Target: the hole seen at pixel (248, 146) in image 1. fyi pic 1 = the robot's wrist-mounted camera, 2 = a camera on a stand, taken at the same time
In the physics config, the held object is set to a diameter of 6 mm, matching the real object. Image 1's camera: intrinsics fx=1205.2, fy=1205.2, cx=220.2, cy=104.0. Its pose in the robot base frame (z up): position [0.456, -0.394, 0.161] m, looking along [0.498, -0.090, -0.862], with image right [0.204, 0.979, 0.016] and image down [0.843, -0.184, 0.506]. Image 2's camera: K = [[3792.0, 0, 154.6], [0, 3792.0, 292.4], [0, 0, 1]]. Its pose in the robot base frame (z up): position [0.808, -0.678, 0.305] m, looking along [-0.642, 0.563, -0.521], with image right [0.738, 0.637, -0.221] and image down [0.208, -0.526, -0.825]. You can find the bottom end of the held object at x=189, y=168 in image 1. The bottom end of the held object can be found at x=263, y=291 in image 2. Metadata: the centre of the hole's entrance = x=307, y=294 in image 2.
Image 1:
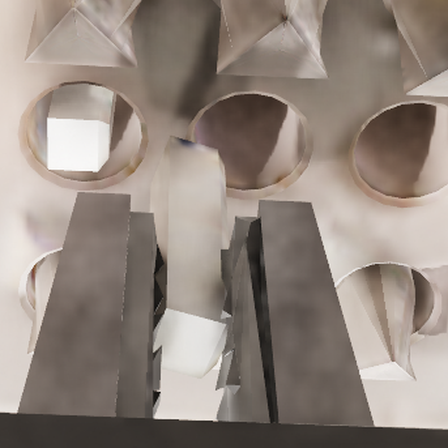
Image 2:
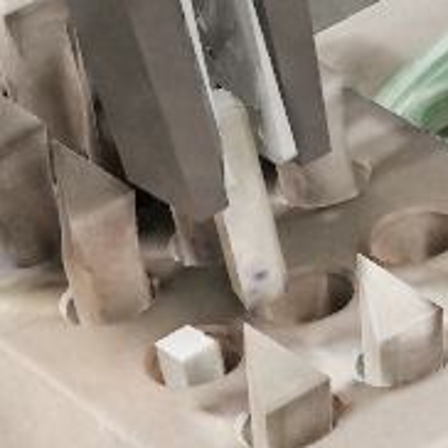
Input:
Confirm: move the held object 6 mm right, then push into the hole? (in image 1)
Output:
Yes. It's already straight, so go ahead.
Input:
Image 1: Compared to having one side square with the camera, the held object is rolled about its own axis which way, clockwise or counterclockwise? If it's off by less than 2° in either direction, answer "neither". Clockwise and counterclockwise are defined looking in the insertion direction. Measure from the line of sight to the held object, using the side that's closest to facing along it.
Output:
clockwise
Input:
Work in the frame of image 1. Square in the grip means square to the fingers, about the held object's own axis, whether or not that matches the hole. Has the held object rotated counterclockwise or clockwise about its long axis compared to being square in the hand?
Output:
clockwise
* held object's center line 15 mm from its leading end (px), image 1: x=189, y=258
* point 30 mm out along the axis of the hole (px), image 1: x=262, y=346
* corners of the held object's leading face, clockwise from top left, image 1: x=170, y=135, x=227, y=152, x=207, y=200, x=150, y=184
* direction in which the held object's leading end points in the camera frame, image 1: [-0.02, -0.49, 0.87]
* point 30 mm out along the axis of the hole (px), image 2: x=257, y=86
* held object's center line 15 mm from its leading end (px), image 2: x=236, y=186
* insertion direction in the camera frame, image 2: [0.22, 0.82, 0.52]
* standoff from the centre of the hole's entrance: 4 mm
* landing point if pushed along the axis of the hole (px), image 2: x=269, y=317
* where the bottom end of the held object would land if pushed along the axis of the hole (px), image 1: x=189, y=147
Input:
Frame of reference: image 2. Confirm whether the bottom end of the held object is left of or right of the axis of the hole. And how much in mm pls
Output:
5 mm left
